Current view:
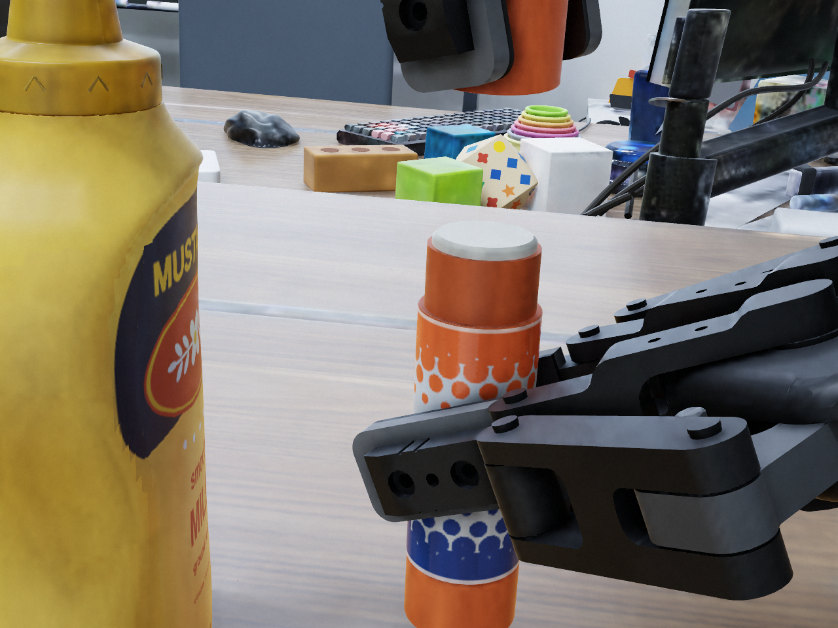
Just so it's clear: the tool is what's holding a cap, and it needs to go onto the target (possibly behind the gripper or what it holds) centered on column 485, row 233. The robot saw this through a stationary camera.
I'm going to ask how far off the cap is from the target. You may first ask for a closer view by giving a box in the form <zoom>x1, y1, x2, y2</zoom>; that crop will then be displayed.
<zoom>370, 40, 650, 320</zoom>
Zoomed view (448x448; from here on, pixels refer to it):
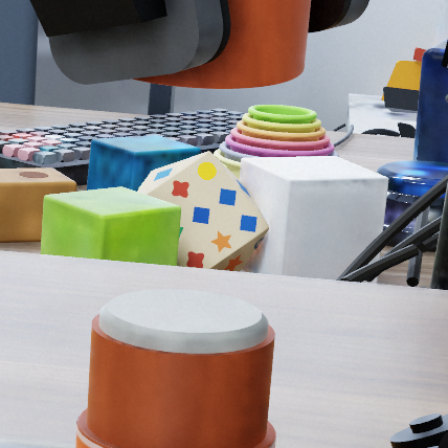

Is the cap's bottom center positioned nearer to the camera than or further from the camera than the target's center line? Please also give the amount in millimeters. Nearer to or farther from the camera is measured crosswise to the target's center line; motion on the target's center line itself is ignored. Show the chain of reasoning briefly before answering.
Bottom at (196, 61), target at (185, 309)
Gap along the axis ≈ 33.0 mm
Pushed straight on, it lands at (177, 311)
Its miss has a component of 2.5 px nearer to the camera
Scale that way ≈ 2.01 px/mm
Offset = 2.5 / 2.01 = 1.2 mm
=> Nearer, 1.2 mm

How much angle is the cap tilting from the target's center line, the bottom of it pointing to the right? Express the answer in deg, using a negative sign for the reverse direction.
0

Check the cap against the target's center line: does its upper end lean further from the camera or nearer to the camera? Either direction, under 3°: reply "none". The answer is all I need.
Nearer

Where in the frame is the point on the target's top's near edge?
(183, 333)

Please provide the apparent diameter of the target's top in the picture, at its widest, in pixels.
169 px

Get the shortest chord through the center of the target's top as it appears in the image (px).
46 px

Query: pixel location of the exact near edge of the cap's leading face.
(194, 88)

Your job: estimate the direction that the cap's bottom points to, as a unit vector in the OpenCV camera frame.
[-0.05, 0.90, 0.43]

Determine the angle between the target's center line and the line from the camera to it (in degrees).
74°

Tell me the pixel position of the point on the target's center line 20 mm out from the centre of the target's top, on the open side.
(196, 161)
